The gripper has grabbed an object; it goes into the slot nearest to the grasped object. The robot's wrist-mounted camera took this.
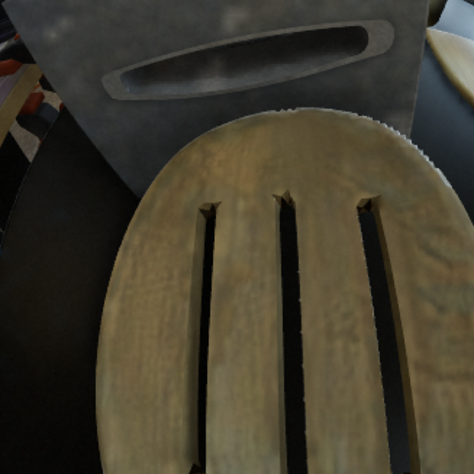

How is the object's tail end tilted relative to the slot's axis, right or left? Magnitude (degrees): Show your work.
Leading end at (284, 112)
50 mm back along its center line: (278, 362)
If it were straight, that would be at (284, 363)
The difference has a component of 7.4 px left
At about 7.34 px/mm, that's 7.4 / 7.34 = 1.0 mm
Its tail end leans asin(1.0 / 50) = 1° that way, so its leading end points right
So: 1 deg left

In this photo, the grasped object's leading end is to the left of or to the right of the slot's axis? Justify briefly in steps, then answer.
Leading end at (284, 112), slot at (236, 65)
Gap along the axis ≈ 8.4 mm
Pushed straight in, it lands at (284, 90)
Its miss has a component of 51.5 px right
Scale that way ≈ 4.35 px/mm
Offset = 51.5 / 4.35 = 11.8 mm
So: right

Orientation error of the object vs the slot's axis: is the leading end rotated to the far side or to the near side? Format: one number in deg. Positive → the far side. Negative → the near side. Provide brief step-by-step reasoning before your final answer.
If it were straight, the object would be seen about 40° from end-on
It's seen about 39° from end-on
Its tail end leans 40 - 39 = 1° to the near side, so its leading end points to the far side
So: 1

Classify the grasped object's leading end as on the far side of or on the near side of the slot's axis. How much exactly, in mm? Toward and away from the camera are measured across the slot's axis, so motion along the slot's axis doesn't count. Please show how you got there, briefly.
Leading end at (284, 112), slot at (236, 65)
Gap along the axis ≈ 8.4 mm
Pushed straight in, it lands at (284, 90)
Its miss has a component of 19.6 px to the far side
Scale that way ≈ 3.53 px/mm
Offset = 19.6 / 3.53 = 5.6 mm
So: 5.6 mm to the far side

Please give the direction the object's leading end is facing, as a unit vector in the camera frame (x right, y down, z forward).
[-0.02, -0.82, 0.57]
